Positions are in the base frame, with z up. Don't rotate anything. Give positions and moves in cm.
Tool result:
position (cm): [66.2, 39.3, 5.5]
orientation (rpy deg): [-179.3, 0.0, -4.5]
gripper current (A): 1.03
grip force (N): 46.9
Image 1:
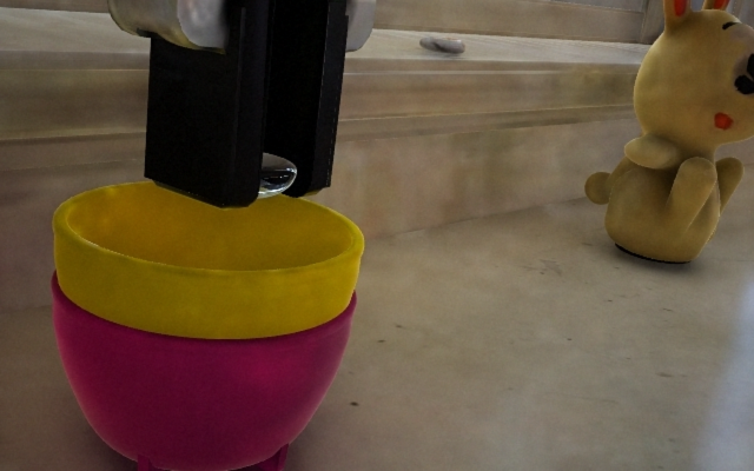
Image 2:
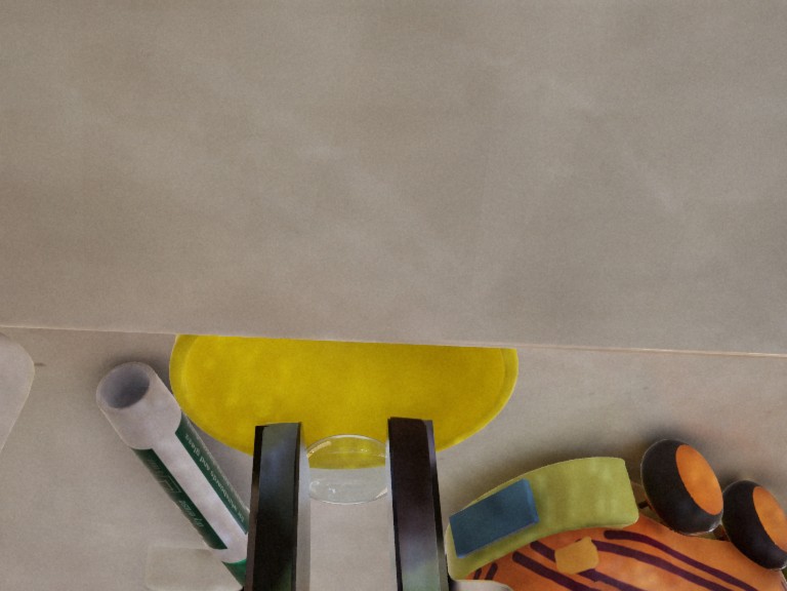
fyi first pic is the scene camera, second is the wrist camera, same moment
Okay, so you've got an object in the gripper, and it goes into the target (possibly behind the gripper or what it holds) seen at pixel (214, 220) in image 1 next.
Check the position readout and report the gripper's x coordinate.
66.2
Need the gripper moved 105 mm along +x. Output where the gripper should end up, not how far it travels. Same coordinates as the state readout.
[76.7, 39.3, 5.5]
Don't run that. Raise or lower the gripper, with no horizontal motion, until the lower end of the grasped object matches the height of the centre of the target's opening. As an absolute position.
[66.2, 39.3, 4.8]
